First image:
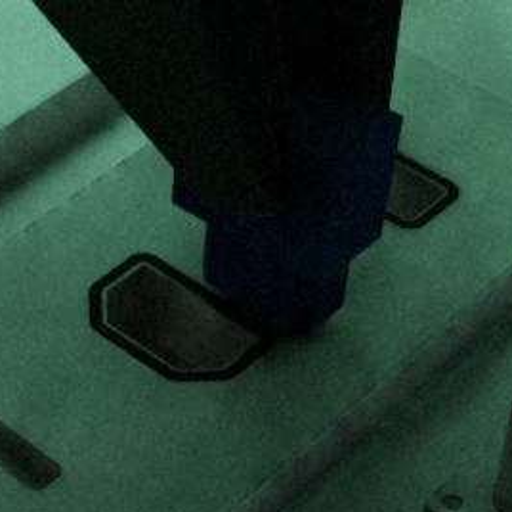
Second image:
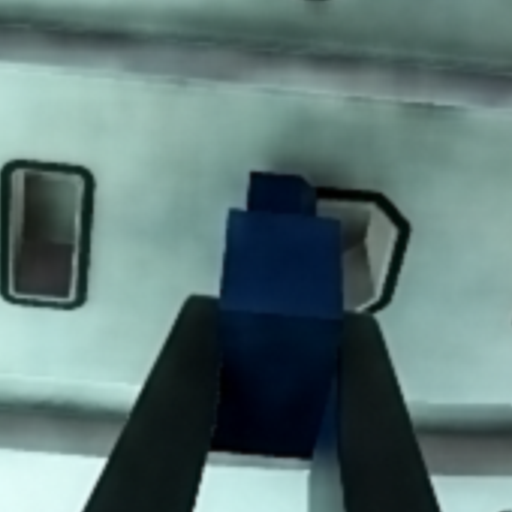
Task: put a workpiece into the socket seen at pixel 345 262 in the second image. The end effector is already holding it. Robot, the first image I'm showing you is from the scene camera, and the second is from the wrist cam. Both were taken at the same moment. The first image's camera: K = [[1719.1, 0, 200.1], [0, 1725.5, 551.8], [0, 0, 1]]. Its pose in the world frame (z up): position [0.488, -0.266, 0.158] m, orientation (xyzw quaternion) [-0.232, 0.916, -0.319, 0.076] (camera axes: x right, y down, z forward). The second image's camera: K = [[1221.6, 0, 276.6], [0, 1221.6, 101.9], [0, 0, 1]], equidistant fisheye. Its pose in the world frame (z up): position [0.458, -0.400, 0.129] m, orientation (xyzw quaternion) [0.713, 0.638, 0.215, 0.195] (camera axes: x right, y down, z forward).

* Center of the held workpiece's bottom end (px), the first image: (266, 289)
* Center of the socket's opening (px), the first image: (171, 322)
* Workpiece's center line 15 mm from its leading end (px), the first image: (280, 185)
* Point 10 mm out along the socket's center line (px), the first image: (170, 258)
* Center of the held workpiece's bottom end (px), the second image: (277, 230)
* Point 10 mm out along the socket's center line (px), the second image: (354, 318)
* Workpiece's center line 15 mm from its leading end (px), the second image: (273, 316)
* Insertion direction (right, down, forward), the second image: [-0.06, -0.55, 0.83]
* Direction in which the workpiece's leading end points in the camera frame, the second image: [0.02, -0.54, 0.84]
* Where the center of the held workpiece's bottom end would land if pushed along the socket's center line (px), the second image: (275, 216)
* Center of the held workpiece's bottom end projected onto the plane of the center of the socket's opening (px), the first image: (266, 305)

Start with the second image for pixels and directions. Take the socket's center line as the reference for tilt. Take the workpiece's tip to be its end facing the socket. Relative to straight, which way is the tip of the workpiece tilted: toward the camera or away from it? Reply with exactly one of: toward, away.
away

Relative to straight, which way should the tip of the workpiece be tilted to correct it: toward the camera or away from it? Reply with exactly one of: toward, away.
toward

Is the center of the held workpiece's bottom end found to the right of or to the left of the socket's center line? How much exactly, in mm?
Left, 7.8 mm

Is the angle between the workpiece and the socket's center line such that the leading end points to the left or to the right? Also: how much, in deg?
Right, 5°

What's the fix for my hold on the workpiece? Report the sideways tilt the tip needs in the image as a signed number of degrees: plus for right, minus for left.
-5°

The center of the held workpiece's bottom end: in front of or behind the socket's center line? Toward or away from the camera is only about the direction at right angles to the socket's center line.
In front
